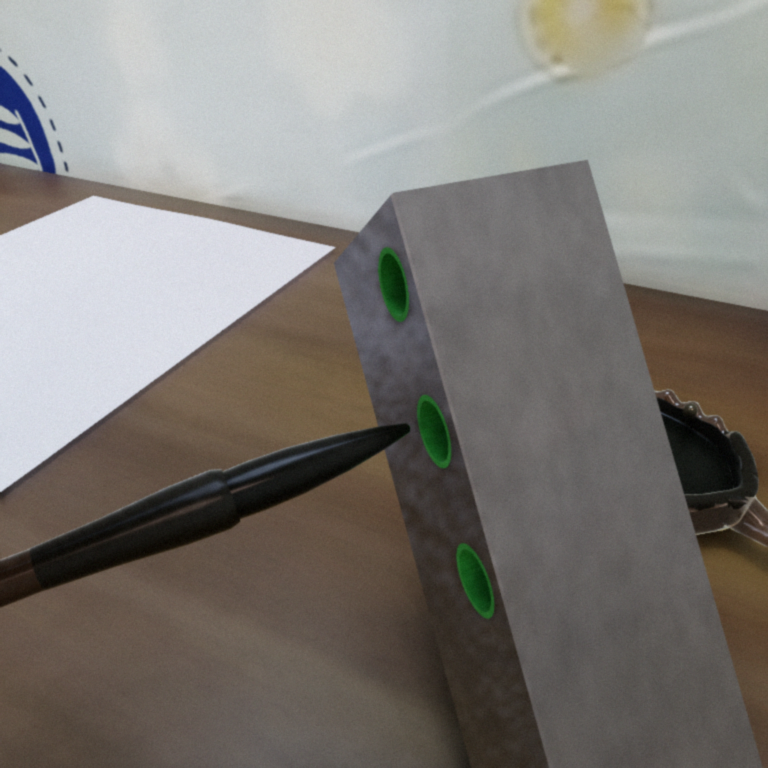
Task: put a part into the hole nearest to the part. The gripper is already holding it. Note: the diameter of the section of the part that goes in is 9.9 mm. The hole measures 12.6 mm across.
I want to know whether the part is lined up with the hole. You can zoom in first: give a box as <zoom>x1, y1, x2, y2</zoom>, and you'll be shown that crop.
<zoom>270, 310, 490, 530</zoom>
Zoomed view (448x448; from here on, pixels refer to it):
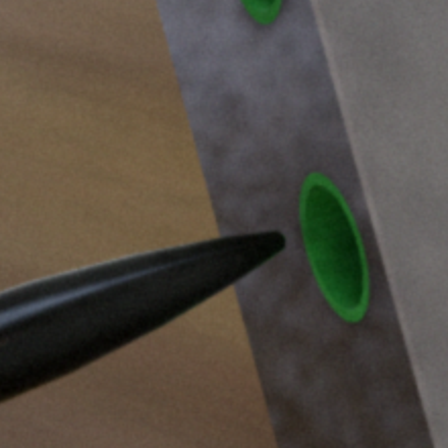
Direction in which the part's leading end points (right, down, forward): [0.90, -0.33, 0.28]
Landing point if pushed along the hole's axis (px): [310, 230]
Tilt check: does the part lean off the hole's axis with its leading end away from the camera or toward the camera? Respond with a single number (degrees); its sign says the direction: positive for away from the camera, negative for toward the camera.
-2.8
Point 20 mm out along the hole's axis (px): [140, 303]
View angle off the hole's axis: 68.7°
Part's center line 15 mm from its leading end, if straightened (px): [145, 277]
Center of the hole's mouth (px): [332, 247]
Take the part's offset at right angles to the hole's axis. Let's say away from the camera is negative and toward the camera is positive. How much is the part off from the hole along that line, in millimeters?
-4.6 mm
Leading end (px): [285, 237]
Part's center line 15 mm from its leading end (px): [147, 290]
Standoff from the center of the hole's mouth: 2.8 mm
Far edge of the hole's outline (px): [311, 253]
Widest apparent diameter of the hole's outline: 129 px
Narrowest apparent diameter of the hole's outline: 47 px
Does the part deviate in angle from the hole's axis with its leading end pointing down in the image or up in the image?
Up
